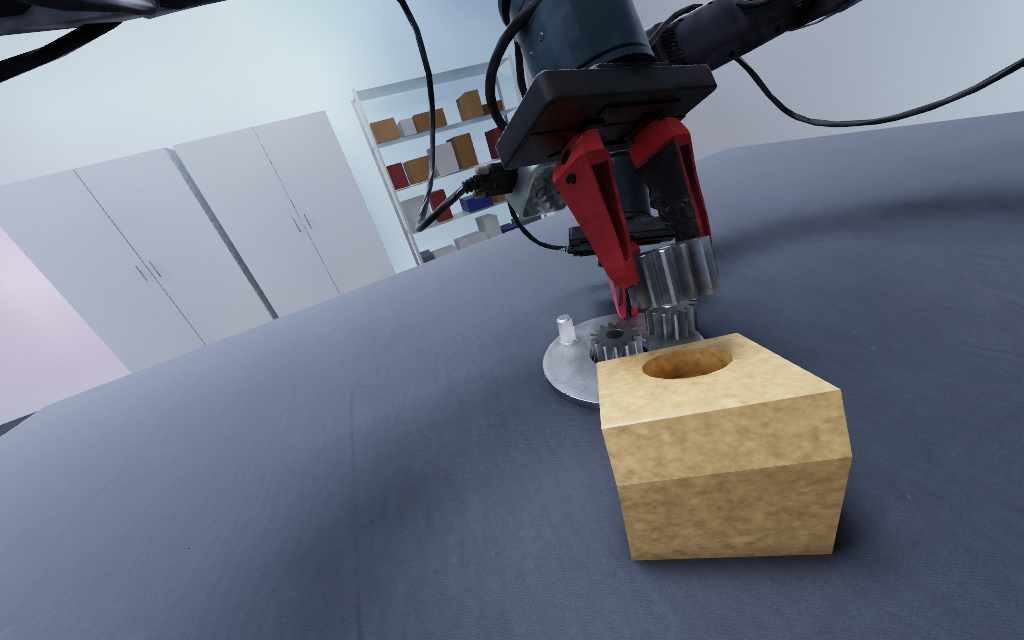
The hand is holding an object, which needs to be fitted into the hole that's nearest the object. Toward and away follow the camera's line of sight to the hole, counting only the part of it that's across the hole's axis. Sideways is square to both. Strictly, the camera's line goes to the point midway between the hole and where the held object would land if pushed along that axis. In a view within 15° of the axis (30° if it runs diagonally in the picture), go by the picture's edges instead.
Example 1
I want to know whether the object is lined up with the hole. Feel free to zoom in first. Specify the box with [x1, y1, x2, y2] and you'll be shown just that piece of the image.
[580, 220, 790, 430]
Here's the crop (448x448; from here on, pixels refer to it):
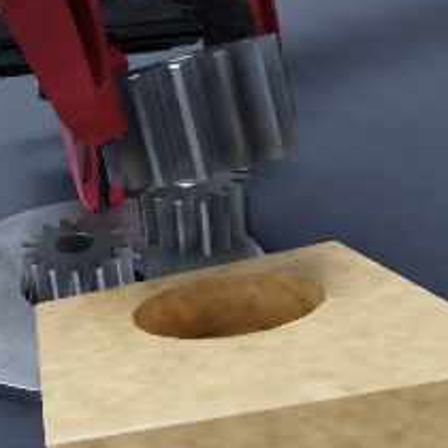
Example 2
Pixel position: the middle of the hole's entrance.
[223, 303]
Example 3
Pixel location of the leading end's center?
[201, 163]
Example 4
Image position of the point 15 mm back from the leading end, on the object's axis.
[186, 102]
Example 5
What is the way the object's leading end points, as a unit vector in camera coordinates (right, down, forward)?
[0.29, 0.95, 0.12]
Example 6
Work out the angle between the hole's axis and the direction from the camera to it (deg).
70
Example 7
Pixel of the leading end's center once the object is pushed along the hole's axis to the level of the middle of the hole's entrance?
[234, 304]
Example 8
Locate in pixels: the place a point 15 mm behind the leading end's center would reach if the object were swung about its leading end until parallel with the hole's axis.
[187, 102]
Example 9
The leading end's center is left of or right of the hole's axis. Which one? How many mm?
2.3 mm right
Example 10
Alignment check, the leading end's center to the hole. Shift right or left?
left
